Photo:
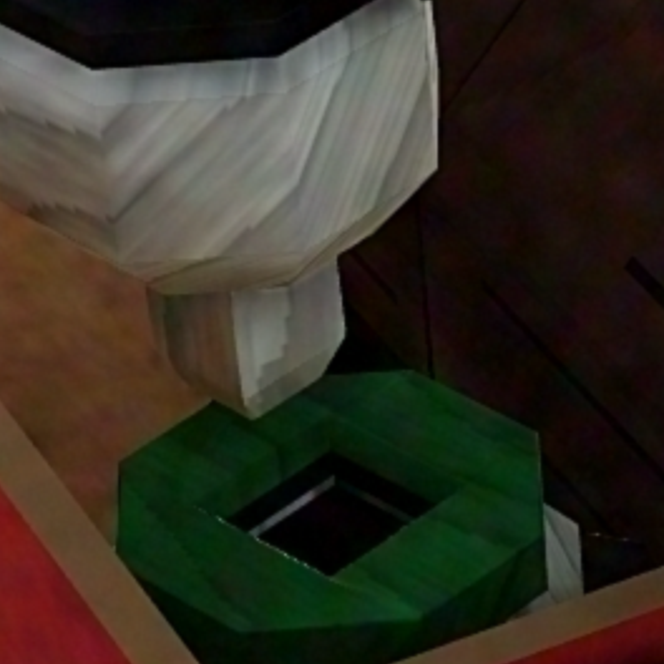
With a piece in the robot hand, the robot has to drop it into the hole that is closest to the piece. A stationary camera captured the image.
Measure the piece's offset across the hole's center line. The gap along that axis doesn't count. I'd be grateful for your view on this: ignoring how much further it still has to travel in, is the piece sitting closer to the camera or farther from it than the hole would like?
closer
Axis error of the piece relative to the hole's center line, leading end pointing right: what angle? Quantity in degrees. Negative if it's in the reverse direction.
1
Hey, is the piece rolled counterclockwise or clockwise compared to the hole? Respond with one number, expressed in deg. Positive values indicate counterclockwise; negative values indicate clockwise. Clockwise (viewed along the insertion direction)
-1
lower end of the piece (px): [256, 383]
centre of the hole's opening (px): [328, 495]
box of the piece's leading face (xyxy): [173, 335, 338, 432]
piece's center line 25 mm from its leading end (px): [204, 10]
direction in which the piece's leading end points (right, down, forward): [0.07, 0.78, 0.62]
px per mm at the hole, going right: 17.1
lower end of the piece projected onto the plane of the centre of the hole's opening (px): [271, 520]
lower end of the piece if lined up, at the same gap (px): [313, 358]
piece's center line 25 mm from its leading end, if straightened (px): [212, 7]
